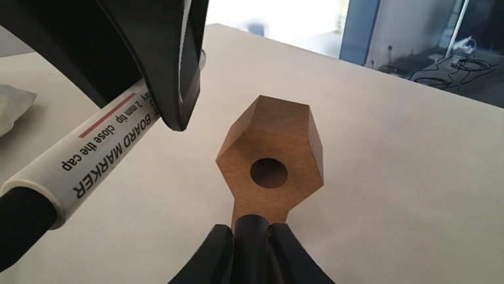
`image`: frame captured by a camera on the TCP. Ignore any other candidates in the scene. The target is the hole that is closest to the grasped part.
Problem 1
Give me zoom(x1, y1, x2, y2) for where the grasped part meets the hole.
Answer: zoom(160, 84, 360, 284)
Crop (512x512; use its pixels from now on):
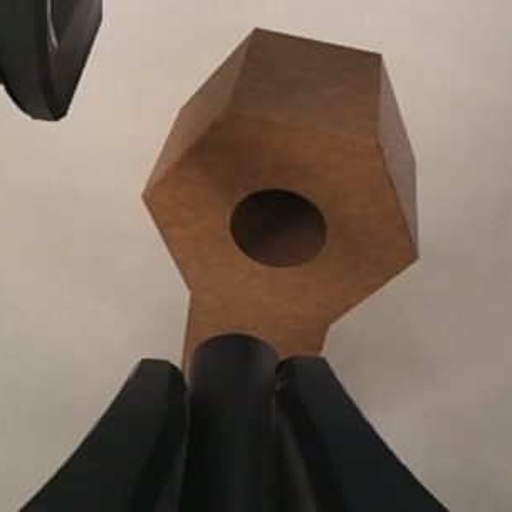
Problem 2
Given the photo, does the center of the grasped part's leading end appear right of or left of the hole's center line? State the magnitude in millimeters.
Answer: Left, 2.3 mm
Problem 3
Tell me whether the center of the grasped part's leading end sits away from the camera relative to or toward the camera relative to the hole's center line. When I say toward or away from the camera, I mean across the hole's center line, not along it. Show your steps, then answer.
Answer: Leading end at [234, 366], hole at [278, 229]
Gap along the axis ≈ 23.9 mm
Pushed straight in, it lands at [256, 265]
Its miss has a component of 39.9 px away from the camera
Scale that way ≈ 4.52 px/mm
Offset = 39.9 / 4.52 = 8.8 mm
Answer: Away
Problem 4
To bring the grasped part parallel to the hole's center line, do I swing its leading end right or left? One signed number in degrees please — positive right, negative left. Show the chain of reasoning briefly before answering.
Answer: Leading end at [234, 366]
20 mm back along its center line: [232, 482]
If it were straight, that would be at [209, 479]
The difference has a component of 22.7 px right
At about 7.61 px/mm, that's 22.7 / 7.61 = 3.0 mm
Its rear end leans asin(3.0 / 20) = 9° that way, so its leading end points left
Answer: 9
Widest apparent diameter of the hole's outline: 98 px
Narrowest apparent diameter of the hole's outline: 77 px
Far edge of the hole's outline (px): [270, 266]
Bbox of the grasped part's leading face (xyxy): [187, 332, 282, 399]
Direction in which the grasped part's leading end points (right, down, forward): [0.01, -0.53, 0.85]
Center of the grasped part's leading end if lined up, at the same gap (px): [258, 328]
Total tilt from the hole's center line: 9°
